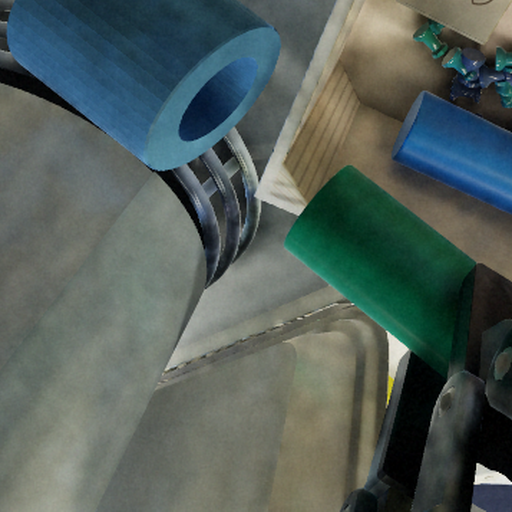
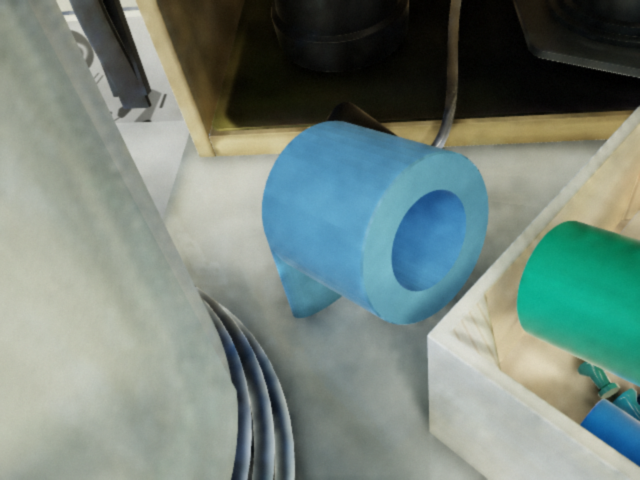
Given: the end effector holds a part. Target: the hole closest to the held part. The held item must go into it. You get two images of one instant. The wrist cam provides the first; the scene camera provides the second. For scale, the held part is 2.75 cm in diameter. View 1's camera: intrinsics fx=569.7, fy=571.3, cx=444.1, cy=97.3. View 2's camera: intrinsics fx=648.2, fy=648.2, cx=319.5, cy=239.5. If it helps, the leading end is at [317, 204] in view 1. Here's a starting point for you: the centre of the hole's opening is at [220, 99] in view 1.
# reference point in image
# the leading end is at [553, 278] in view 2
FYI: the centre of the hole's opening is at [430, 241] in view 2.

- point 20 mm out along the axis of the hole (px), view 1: [275, 142]
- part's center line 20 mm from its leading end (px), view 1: [376, 250]
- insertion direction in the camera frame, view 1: [-0.80, -0.60, 0.07]
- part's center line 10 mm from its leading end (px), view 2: [594, 294]
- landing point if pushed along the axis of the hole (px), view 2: [421, 225]
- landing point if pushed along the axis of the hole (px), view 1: [200, 113]
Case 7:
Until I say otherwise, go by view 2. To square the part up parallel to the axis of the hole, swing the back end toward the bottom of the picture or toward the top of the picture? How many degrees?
1° down
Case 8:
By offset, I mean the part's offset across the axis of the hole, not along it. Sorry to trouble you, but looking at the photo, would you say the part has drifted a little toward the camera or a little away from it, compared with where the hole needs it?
toward
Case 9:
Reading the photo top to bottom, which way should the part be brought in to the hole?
Toward the bottom
